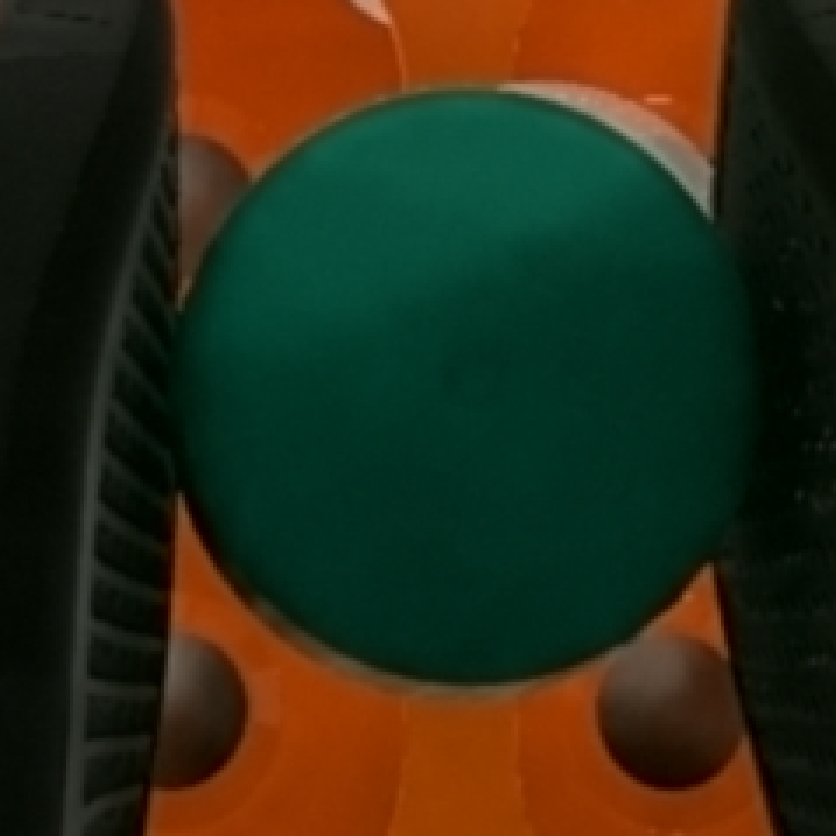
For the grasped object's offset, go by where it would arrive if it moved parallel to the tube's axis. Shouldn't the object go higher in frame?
Yes
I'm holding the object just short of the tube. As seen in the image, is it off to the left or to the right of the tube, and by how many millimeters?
To the left, 3.9 mm
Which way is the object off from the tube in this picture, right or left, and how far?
Left, 3.9 mm
